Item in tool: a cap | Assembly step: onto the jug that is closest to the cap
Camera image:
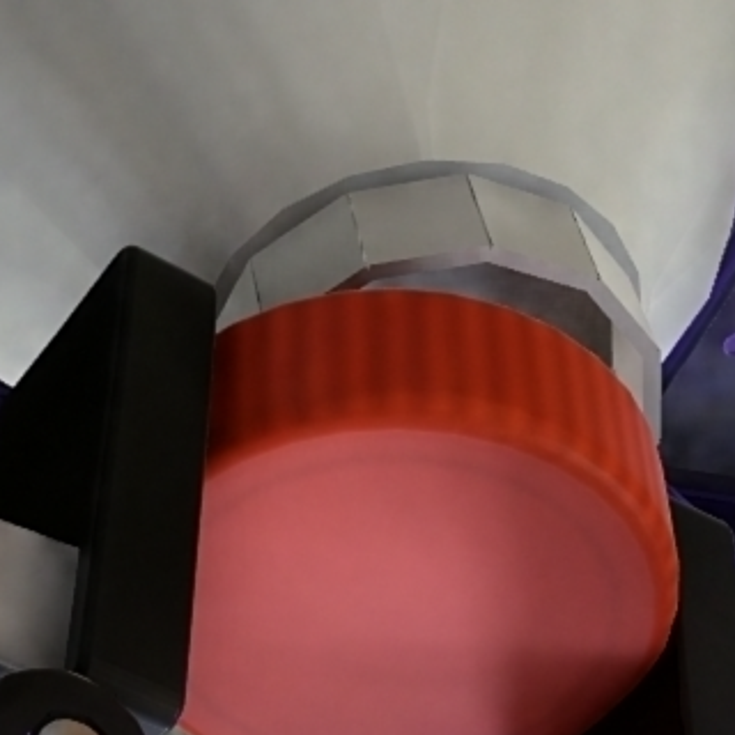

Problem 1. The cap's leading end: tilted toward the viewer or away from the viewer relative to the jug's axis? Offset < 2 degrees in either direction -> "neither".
neither
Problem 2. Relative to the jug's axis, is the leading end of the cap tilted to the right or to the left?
Right
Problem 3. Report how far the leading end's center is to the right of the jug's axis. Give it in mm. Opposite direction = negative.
-5
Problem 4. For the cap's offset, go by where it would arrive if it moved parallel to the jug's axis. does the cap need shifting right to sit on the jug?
yes
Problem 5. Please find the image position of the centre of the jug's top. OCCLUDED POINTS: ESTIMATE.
(443, 434)
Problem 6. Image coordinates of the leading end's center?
(384, 485)
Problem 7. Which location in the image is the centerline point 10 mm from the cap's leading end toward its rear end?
(388, 587)
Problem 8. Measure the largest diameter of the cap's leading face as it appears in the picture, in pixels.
543
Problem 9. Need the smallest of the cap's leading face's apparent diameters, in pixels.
386
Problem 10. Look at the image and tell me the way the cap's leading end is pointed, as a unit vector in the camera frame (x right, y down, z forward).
[0.01, -0.64, 0.77]
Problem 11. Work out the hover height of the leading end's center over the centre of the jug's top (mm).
5
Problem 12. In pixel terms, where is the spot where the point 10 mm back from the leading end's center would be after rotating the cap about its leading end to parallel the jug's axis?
(408, 581)
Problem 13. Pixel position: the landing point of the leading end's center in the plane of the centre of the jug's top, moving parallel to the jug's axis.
(374, 444)
